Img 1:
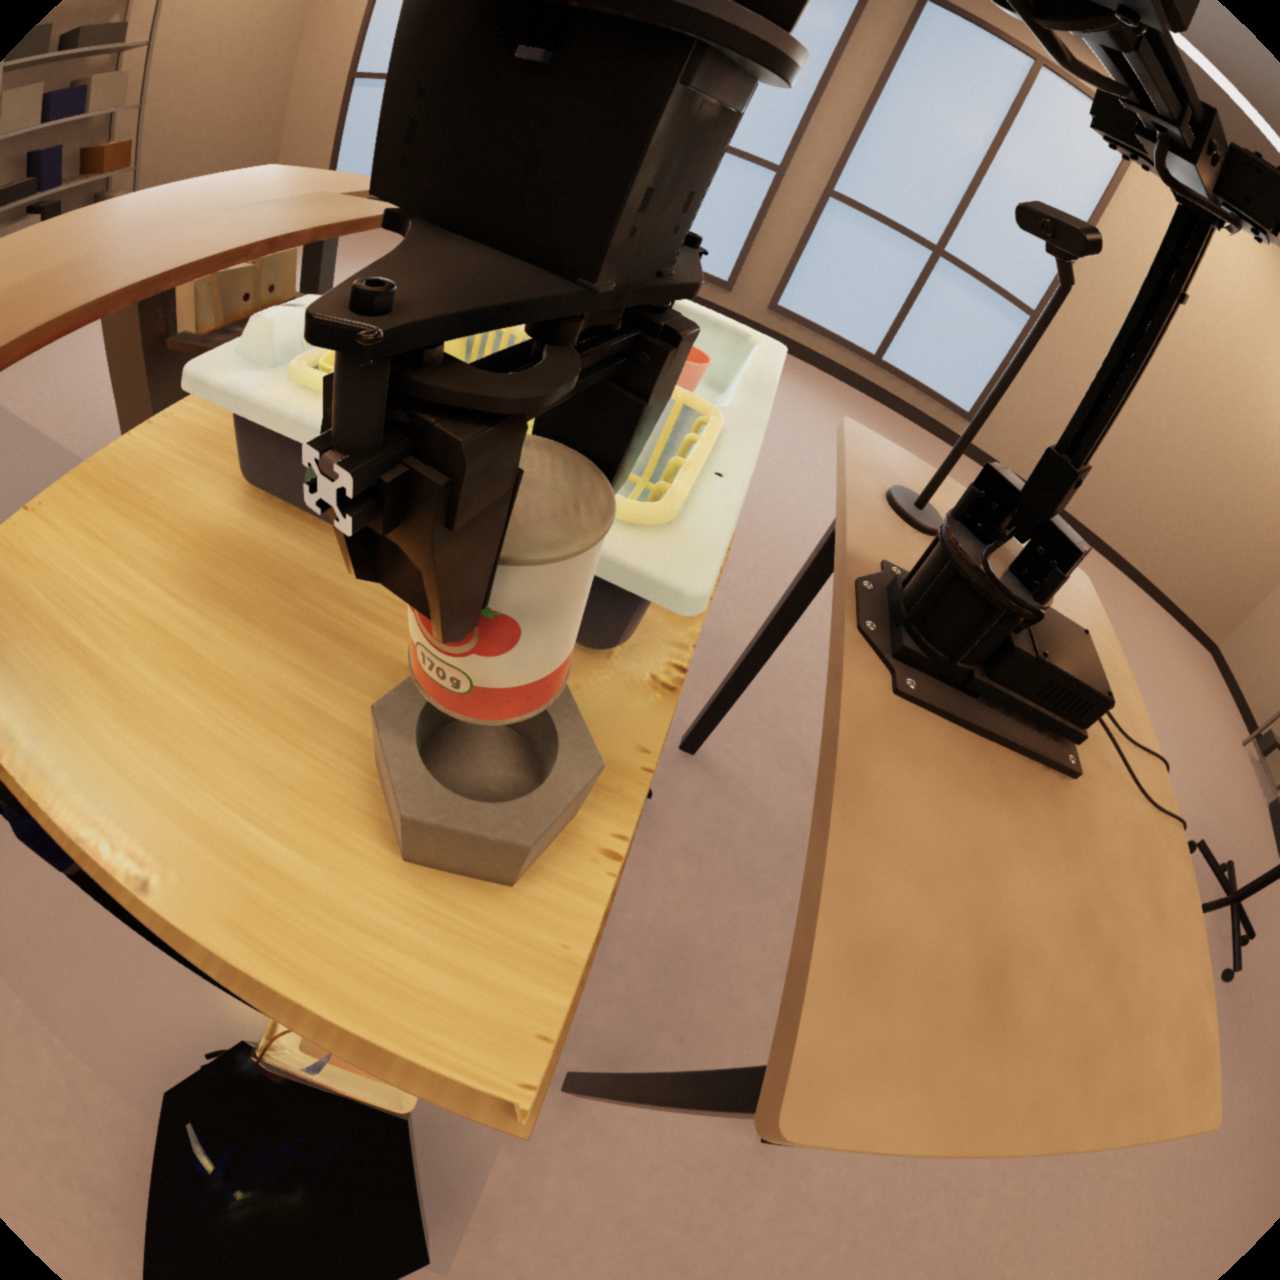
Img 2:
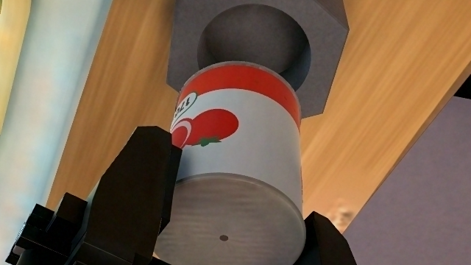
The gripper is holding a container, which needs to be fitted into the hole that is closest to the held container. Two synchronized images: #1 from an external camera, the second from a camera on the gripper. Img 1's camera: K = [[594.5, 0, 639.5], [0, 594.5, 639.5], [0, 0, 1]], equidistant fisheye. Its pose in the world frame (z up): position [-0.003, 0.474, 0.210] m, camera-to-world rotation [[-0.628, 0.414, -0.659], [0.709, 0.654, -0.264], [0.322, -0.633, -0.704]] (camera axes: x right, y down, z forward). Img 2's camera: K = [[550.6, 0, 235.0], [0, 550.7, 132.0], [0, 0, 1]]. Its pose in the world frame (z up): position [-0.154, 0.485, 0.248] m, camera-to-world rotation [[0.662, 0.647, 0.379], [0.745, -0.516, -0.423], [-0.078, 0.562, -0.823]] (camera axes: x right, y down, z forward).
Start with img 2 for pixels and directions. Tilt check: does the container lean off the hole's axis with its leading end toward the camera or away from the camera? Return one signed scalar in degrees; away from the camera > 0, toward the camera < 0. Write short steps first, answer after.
If it were straight, the container would be seen about 33° from end-on
It's seen about 37° from end-on
Its rear end leans 37 - 33 = 4° away from the camera, so its leading end points toward the camera
So: -4
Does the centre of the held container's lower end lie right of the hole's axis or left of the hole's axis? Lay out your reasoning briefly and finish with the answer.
Leading end at (238, 114), hole at (253, 58)
Gap along the axis ≈ 37.0 mm
Pushed straight in, it lands at (244, 67)
Its miss has a component of 7.6 px left
Scale that way ≈ 2.39 px/mm
Offset = 7.6 / 2.39 = 3.2 mm
So: left
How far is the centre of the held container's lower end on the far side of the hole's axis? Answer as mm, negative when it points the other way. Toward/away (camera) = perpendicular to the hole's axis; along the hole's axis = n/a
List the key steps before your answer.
Img 2: leading end at (238, 114), hole at (253, 58)
Img 1: leading end at (489, 656), hole at (487, 736)
Let g be the gap along the axis, d the offset away from img 2's camera, and s the offset to the right in img 2
s ≈ -3.2 mm
In img 2 it looks 20.7 mm out along the axis: 0.45 g + 0.89 d + 0.01 s = 20.7
In img 1 it looks 21.7 mm out along the axis: 0.52 g - 0.06 d - 0.85 s = 21.7
Solving: g = 37.0 mm, d = 4.6 mm
So: +4.6
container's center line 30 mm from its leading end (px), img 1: (498, 580)
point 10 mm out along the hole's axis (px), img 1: (491, 720)
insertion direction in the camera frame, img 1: [-0.32, 0.63, 0.70]
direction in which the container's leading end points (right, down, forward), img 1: [-0.26, 0.63, 0.73]
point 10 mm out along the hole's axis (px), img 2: (252, 69)
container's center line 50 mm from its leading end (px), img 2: (226, 215)
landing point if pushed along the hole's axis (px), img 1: (475, 725)
